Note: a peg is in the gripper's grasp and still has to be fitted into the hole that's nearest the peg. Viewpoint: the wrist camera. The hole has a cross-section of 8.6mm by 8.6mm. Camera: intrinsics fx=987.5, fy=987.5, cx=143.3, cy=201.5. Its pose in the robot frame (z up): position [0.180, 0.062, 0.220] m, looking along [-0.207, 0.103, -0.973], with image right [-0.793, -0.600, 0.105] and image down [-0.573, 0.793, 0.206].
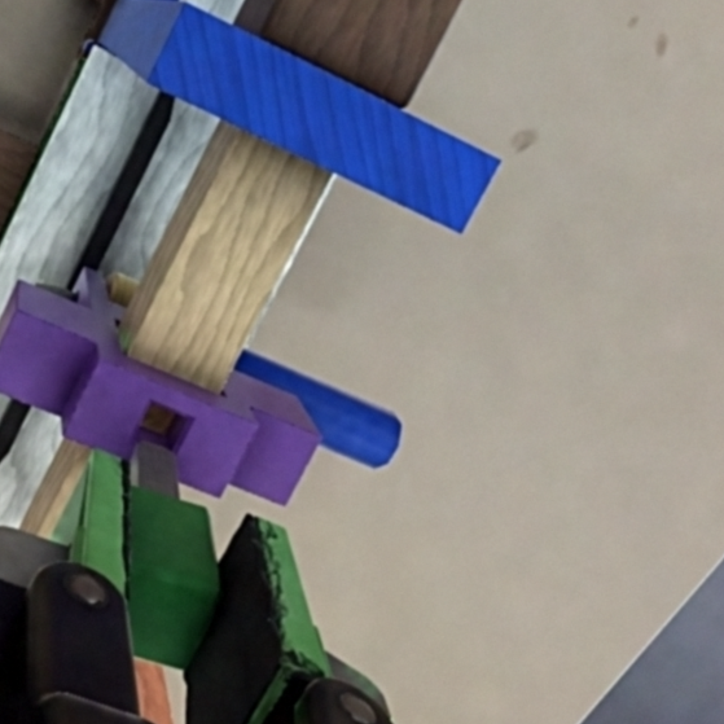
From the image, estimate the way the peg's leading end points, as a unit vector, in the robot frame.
[-0.06, -0.07, -1.00]
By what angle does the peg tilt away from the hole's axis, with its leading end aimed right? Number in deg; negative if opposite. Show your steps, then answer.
Leading end at [149, 454]
50 mm back along its center line: [156, 612]
If it were straight, that would be at [186, 606]
The difference has a component of 30.2 px left
At about 6.72 px/mm, that's 30.2 / 6.72 = 4.5 mm
Its back end leans asin(4.5 / 50) = 5° that way, so its leading end points right
So: 5
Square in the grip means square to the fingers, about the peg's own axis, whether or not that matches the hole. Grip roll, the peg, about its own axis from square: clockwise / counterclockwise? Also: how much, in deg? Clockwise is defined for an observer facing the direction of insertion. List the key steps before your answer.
Across its leading end, its midline runs from [135, 450] to [163, 458]
Square in the fingers, that would run from [135, 448] to [162, 460]
So it's rolled about 7° counterclockwise
So: counterclockwise, 7°
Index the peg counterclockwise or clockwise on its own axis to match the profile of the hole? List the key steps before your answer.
Across its leading end, its midline runs from [135, 450] to [163, 458]
Matched to the hole, that would run from [136, 448] to [162, 460]
So it's rolled about 7° counterclockwise
So: clockwise
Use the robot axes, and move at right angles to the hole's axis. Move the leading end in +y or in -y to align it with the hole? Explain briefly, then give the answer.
Move right ≈ 3.5 mm, along [-0.63, -0.78, 0.00]
Move away from the camera ≈ -2.6 mm, along [-0.78, 0.63, 0.00]
y: 3.5 × -0.78 + -2.6 × 0.63 = -4.4 mm
So: -y
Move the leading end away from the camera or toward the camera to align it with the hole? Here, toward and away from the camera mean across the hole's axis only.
toward
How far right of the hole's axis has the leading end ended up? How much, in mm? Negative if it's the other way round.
-3.5
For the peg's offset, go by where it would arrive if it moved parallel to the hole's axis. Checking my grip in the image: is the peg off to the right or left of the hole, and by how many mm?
Left, 3.5 mm
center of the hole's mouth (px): [161, 430]
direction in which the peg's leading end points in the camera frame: [-0.02, -0.22, 0.97]
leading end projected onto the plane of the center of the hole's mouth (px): [147, 446]
